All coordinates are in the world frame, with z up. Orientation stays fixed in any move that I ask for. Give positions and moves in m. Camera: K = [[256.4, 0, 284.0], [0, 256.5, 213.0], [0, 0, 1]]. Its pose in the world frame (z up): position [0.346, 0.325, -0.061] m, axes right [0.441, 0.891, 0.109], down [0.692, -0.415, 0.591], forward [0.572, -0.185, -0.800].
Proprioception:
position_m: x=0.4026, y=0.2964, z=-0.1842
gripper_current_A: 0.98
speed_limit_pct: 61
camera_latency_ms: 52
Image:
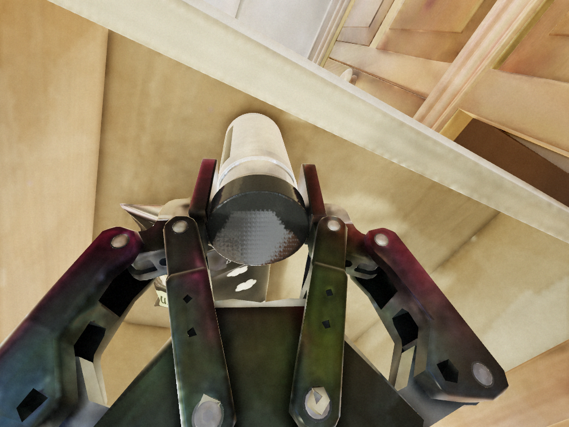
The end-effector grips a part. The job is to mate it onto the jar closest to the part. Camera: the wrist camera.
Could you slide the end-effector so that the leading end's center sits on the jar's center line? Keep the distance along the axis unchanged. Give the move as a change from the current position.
x=0.0000, y=0.0003, z=0.0000
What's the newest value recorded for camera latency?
52 ms
